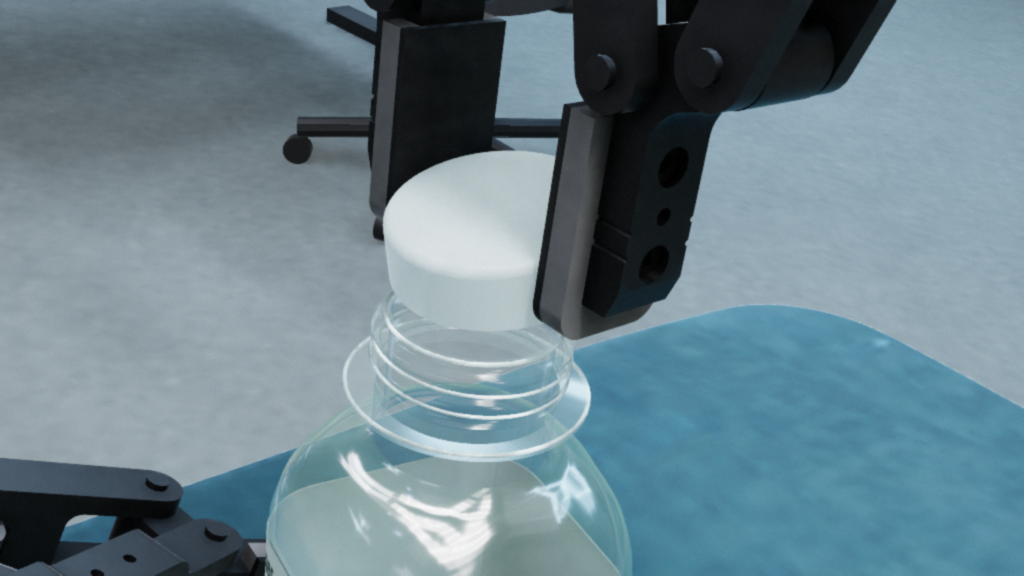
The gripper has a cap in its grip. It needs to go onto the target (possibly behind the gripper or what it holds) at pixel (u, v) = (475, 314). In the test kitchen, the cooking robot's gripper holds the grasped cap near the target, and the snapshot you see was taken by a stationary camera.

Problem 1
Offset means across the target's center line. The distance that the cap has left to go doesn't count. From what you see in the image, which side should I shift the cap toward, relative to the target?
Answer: The left

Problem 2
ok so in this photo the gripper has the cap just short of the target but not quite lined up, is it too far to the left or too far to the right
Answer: too far to the right

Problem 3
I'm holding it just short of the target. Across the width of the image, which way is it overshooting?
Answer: To the right.

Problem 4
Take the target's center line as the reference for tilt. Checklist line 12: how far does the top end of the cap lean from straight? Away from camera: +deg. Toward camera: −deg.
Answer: -8°

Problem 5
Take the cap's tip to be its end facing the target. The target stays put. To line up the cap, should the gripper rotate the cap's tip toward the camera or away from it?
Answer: Rotate the tip 8° toward the camera.

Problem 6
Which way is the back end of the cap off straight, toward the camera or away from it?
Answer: Toward the camera, by 8°.

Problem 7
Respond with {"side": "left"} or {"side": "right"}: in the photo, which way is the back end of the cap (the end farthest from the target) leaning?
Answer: {"side": "left"}

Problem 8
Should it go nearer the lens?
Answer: Yes
